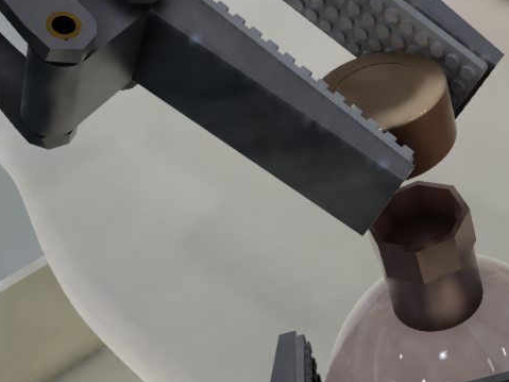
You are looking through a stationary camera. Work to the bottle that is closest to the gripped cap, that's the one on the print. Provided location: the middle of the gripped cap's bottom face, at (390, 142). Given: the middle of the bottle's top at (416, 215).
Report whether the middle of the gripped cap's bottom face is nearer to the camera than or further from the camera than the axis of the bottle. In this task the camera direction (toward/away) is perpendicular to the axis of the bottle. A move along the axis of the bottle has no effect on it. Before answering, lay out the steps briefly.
Bottom at (390, 142), bottle at (416, 215)
Gap along the axis ≈ 20.1 mm
Pushed straight on, it lands at (408, 212)
Its miss has a component of 5.1 px further from the camera
Scale that way ≈ 2.91 px/mm
Offset = 5.1 / 2.91 = 1.8 mm
Answer: Further
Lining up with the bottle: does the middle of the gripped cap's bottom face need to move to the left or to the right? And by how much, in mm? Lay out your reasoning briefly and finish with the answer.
Bottom at (390, 142), bottle at (416, 215)
Gap along the axis ≈ 20.1 mm
Pushed straight on, it lands at (408, 212)
Its miss has a component of 6.9 px to the left
Scale that way ≈ 4.43 px/mm
Offset = 6.9 / 4.43 = 1.6 mm
Answer: 1.6 mm right
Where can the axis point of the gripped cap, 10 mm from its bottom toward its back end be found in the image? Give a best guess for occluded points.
(380, 105)
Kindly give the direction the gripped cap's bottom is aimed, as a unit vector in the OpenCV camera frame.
[0.21, 0.80, 0.56]
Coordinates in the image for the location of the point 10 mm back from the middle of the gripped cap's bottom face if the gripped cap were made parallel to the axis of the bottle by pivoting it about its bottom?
(380, 105)
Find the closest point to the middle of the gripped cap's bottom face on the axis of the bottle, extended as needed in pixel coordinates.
(398, 145)
